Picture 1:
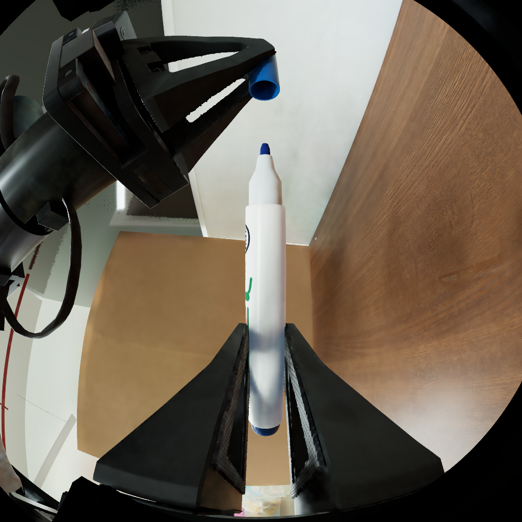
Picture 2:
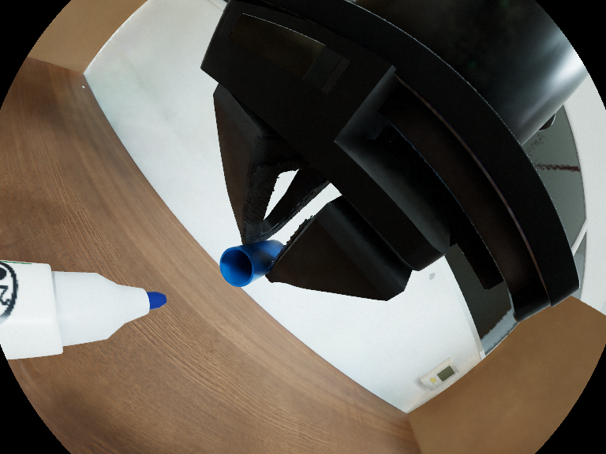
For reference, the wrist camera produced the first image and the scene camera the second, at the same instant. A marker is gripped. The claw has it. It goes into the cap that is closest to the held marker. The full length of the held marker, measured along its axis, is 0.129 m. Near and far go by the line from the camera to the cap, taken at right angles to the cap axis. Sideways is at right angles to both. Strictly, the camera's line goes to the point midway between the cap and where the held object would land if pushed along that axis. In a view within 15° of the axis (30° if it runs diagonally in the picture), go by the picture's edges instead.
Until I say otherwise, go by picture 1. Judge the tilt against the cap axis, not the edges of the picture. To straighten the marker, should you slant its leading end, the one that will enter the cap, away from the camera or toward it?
away

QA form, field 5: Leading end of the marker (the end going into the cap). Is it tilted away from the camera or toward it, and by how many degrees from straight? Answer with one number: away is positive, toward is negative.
-10.5°

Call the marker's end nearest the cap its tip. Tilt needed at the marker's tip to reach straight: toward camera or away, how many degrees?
Away, 10.5°

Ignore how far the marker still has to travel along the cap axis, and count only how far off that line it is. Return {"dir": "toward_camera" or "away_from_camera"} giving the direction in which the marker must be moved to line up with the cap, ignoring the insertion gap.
{"dir": "away_from_camera"}
